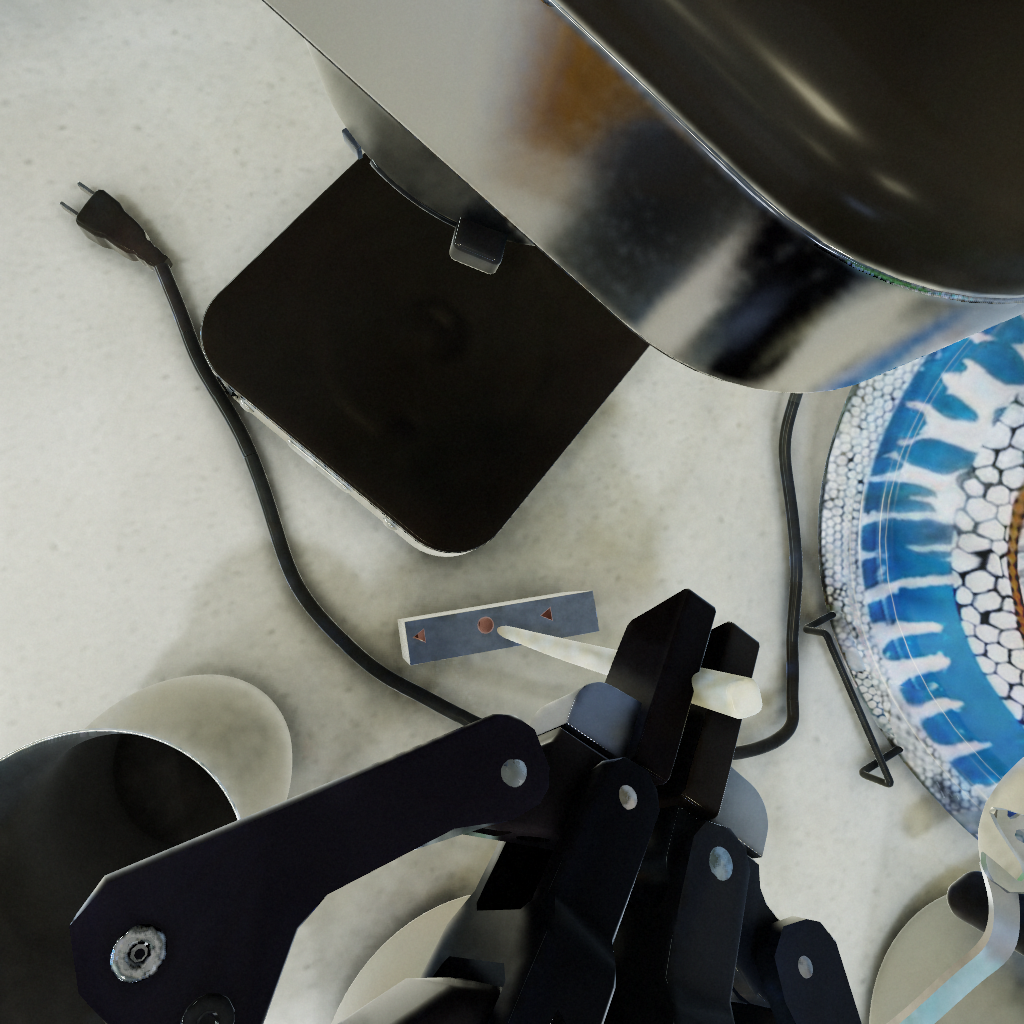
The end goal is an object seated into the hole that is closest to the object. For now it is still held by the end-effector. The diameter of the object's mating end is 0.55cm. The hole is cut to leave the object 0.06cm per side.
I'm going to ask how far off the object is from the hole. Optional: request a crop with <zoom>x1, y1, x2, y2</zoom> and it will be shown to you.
<zoom>450, 590, 550, 690</zoom>
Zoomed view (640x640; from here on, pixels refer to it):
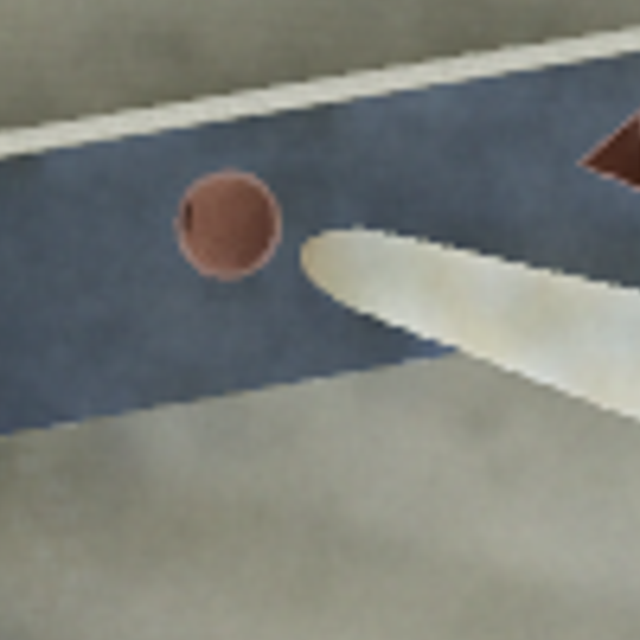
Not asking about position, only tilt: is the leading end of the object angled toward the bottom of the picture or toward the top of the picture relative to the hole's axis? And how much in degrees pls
1° up
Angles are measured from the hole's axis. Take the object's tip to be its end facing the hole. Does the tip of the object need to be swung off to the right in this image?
No.
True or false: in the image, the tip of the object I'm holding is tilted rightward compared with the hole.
True
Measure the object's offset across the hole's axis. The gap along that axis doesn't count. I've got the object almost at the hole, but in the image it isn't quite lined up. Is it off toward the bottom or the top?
bottom
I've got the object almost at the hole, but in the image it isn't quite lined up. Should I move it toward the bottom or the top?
top
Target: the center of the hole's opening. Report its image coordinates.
[228, 224]
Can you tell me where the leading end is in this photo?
[316, 255]
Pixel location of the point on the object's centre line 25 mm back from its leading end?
[382, 273]
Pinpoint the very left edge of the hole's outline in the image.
[182, 224]
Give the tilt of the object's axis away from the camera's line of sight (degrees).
11
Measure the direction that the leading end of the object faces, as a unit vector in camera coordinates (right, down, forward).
[-0.19, 0.11, 0.97]
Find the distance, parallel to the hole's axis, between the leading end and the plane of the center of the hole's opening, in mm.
Hard to tell when looking along the axis: roughly 0 to 17 mm. A look from the side would settle it.
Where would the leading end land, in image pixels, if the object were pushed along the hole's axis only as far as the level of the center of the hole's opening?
[308, 253]
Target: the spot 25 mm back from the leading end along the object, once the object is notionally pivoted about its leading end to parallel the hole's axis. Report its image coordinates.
[393, 269]
